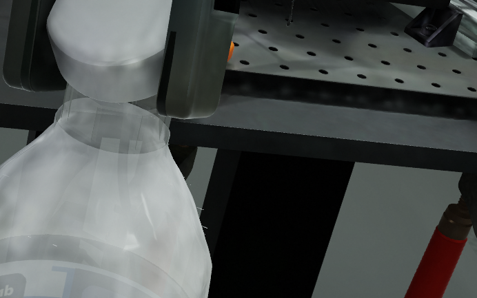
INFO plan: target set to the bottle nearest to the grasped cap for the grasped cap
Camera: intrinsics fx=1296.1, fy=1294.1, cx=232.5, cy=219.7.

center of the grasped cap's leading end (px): (127, 49)
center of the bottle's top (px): (121, 88)
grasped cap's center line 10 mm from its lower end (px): (119, 17)
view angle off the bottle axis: 65°
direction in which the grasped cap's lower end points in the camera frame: [0.09, 0.55, 0.83]
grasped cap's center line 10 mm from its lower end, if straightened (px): (136, 5)
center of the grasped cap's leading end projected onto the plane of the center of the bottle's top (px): (119, 87)
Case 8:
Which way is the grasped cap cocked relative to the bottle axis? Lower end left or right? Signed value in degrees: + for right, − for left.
17
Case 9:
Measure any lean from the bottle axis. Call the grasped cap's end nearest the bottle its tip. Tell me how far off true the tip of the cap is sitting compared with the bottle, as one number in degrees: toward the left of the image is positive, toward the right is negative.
-17°
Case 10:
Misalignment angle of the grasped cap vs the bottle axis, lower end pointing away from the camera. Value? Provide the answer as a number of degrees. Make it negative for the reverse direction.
27
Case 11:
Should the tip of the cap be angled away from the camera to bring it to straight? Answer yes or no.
no
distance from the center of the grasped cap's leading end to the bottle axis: 0.4 mm
